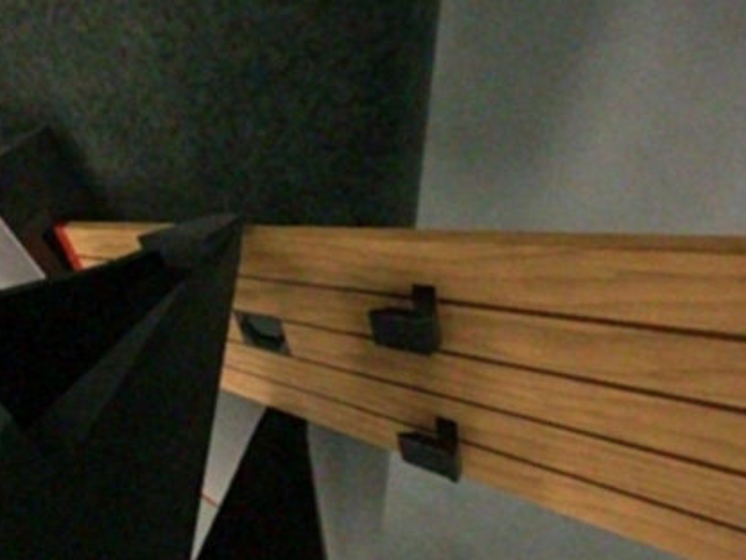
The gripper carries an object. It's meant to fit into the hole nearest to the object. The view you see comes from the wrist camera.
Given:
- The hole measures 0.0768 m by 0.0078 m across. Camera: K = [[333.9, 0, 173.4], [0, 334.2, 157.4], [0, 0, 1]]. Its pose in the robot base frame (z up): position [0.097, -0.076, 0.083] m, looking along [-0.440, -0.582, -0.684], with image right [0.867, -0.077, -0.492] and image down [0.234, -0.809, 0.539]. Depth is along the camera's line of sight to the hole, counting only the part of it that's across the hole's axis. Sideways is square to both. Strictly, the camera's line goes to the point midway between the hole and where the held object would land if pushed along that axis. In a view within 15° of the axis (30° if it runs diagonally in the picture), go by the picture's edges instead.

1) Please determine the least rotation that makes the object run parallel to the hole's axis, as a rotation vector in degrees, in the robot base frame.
[0, -1, -1]
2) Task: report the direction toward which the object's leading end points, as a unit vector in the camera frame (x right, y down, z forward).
[-0.78, 0.11, 0.62]
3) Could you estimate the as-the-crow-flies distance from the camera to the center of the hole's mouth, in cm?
18.2 cm
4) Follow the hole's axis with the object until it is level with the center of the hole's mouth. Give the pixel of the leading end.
(86, 287)
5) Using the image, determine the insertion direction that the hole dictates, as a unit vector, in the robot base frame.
[-0.93, -0.37, 0.00]
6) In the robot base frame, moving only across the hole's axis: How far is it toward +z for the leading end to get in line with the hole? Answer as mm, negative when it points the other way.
-0.6
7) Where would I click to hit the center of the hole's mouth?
(88, 289)
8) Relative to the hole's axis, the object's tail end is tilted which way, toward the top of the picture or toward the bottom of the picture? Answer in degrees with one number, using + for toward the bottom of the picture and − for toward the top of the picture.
-1
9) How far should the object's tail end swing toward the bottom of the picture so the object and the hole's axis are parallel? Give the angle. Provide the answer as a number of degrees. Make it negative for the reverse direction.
1
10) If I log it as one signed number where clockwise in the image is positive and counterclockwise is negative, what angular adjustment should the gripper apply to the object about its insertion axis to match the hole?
-8°
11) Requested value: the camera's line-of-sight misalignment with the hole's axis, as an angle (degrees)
39 degrees
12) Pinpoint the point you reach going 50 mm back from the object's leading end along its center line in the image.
(171, 306)
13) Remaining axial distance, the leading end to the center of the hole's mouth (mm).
4.0 mm
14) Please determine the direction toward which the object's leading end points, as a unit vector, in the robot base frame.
[-0.92, -0.38, 0.02]
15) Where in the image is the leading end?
(91, 289)
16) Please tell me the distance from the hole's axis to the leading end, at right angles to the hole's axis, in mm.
1.7 mm
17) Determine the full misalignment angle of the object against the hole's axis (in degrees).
1 degree
